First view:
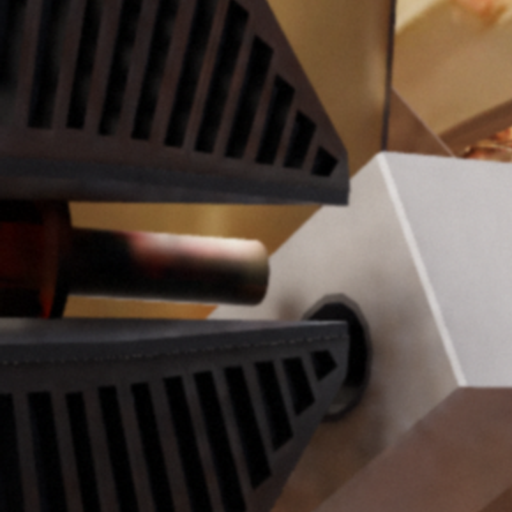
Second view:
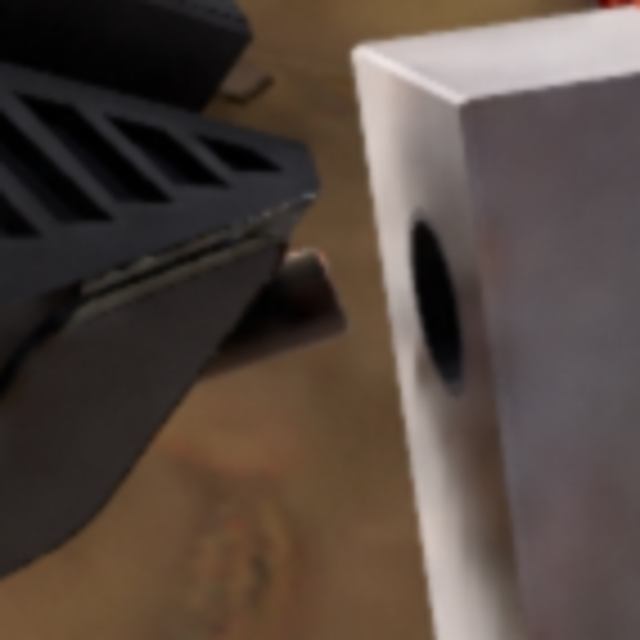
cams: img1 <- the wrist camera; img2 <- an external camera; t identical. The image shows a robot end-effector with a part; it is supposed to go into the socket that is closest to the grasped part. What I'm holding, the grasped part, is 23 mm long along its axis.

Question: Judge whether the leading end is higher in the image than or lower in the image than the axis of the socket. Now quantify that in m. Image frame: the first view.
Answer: higher, 0.0069 m
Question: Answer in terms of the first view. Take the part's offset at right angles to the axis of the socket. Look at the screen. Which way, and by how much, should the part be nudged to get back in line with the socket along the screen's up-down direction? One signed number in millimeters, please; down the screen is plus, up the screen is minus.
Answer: +6.9 mm
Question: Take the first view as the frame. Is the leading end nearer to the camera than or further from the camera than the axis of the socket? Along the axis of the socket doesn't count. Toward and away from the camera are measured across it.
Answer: further
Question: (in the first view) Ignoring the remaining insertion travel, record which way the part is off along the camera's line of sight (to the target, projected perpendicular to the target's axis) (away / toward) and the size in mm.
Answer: Away, 4.5 mm
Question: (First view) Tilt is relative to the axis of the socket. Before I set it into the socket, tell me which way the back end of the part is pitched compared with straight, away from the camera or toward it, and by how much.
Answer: Away from the camera by 15.4°
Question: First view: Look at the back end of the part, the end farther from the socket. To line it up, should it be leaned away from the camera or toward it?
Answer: Toward it
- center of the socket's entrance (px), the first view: [331, 358]
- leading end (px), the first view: [260, 274]
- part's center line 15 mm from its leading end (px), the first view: [76, 266]
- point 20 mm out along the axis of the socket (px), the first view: [116, 355]
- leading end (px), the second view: [335, 288]
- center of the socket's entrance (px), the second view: [435, 303]
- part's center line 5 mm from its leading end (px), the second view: [257, 318]
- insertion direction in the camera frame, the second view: [0.89, -0.21, 0.40]
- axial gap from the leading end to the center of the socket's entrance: 0.0039 m
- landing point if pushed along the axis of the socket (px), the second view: [398, 277]
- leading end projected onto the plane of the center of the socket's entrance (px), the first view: [300, 275]
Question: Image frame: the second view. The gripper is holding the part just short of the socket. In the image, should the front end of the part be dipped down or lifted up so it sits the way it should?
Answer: down
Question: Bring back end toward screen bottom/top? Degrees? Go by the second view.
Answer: Toward screen top, 10.2°
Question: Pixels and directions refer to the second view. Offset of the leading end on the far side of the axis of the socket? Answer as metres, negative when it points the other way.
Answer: +0.0081
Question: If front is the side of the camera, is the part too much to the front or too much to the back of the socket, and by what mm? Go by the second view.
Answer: Too much to the back, 8.1 mm.
